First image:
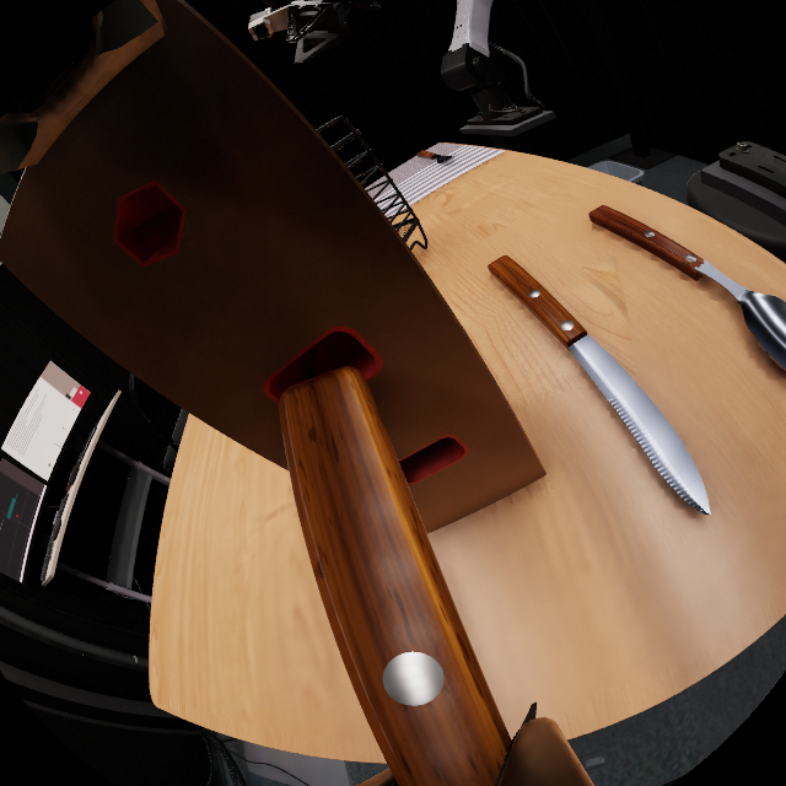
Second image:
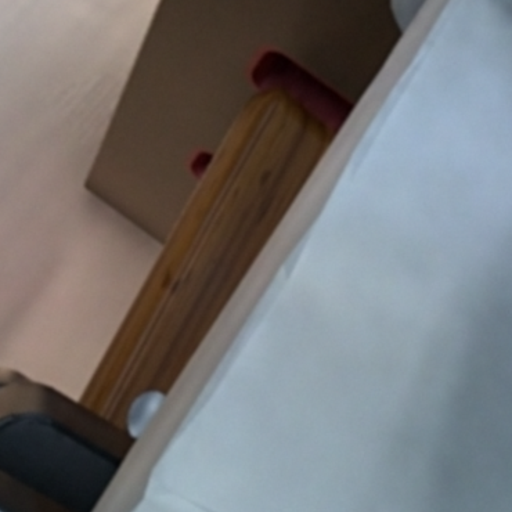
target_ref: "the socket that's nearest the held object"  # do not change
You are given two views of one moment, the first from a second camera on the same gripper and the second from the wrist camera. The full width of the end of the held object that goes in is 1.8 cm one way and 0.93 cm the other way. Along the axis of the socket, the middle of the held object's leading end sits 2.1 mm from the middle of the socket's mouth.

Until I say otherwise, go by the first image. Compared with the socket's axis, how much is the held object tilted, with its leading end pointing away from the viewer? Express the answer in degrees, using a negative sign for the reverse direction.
-1
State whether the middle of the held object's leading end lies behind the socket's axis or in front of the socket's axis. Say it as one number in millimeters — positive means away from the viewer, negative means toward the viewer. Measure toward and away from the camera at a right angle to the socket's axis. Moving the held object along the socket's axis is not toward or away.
-0.1
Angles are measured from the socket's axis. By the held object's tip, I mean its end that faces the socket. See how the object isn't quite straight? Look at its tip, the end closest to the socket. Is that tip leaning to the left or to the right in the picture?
Left
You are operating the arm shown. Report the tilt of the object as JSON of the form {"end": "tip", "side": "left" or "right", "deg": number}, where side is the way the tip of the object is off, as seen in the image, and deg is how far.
{"end": "tip", "side": "left", "deg": 9}
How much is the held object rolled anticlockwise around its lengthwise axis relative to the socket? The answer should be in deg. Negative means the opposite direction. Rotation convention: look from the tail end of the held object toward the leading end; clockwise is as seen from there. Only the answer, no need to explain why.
-24
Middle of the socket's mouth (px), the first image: (322, 377)
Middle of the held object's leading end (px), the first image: (320, 383)
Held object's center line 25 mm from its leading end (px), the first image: (349, 486)
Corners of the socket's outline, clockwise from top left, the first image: (261, 387), (341, 324), (384, 367), (307, 419)
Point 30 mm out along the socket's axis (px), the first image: (329, 504)
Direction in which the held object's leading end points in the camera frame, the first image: [-0.33, -0.68, 0.65]
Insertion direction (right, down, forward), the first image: [-0.18, -0.68, 0.71]
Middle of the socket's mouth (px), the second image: (312, 102)
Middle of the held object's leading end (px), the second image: (305, 110)
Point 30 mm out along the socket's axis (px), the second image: (216, 238)
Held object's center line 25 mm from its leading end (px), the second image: (234, 236)
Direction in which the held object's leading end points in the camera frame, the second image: [0.46, -0.80, 0.38]
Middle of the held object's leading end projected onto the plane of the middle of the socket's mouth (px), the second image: (311, 101)
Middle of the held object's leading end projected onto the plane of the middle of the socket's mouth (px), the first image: (320, 377)
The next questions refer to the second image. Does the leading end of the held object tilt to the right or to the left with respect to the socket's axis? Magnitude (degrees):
6 degrees left
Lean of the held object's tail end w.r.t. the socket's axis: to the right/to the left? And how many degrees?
6 degrees right
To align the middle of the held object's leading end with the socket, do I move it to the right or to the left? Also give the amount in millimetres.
0.3 mm right
